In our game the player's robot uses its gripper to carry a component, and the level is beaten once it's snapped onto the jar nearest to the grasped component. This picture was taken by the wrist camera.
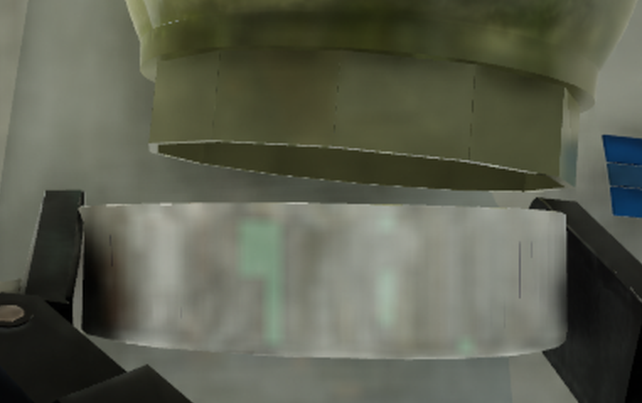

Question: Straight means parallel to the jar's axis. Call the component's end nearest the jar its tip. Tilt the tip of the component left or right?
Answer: Right
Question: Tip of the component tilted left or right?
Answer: Left
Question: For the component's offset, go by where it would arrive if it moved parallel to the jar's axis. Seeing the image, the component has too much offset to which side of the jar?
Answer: The left
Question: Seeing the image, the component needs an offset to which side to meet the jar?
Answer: The right
